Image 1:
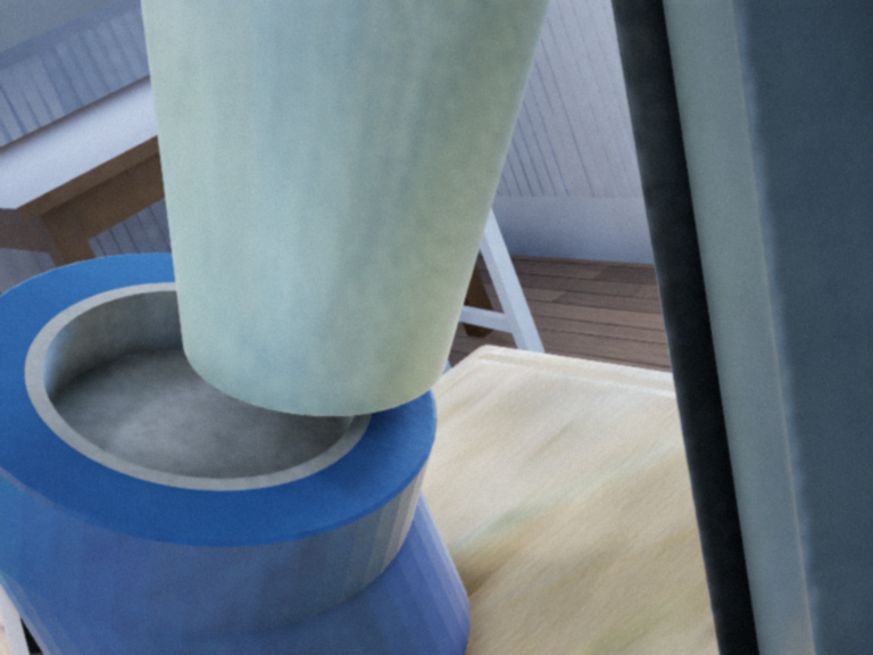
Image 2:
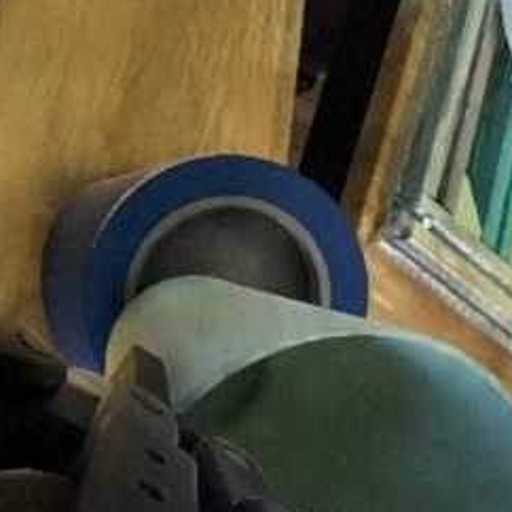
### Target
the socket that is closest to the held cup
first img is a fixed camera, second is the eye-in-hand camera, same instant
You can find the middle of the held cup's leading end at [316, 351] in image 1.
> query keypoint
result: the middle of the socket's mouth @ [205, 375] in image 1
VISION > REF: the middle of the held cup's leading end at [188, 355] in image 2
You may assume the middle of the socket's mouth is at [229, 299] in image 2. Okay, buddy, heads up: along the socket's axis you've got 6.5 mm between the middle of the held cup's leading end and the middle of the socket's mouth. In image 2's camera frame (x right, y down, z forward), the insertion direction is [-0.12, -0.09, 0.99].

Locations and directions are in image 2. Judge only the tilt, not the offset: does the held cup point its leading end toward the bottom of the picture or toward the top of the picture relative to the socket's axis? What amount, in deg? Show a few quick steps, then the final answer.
Leading end at [188, 355]
50 mm back along its center line: [227, 409]
If it were straight, that would be at [202, 405]
The difference has a component of 5.7 px toward the bottom of the picture
At about 3.53 px/mm, that's 5.7 / 3.53 = 1.6 mm
Its rear end leans asin(1.6 / 50) = 2° that way, so its leading end points toward the top of the picture
Final answer: 2 degrees up
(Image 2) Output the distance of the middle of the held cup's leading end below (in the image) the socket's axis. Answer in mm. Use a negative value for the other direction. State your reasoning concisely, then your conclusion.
Leading end at [188, 355], socket at [229, 299]
Gap along the axis ≈ 6.5 mm
Pushed straight in, it lands at [187, 350]
Its miss has a component of 50.1 px toward the bottom of the picture
Scale that way ≈ 2.84 px/mm
Offset = 50.1 / 2.84 = 17.6 mm
Final answer: +17.6
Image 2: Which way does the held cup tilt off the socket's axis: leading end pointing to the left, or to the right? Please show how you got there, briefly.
Leading end at [188, 355]
50 mm back along its center line: [227, 409]
If it were straight, that would be at [202, 405]
The difference has a component of 25.3 px to the right
At about 3.61 px/mm, that's 25.3 / 3.61 = 7.0 mm
Its rear end leans asin(7.0 / 50) = 8° that way, so its leading end points to the left
Final answer: left
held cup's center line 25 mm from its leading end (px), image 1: [324, 243]
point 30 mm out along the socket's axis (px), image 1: [222, 253]
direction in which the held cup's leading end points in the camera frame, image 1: [-0.12, 0.89, 0.45]
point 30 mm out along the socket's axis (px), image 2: [241, 319]
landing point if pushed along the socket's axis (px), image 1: [311, 375]
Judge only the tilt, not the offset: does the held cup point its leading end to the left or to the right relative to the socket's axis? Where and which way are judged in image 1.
right
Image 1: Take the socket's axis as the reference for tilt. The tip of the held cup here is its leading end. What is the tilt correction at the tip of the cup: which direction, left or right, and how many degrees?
Left, 6°
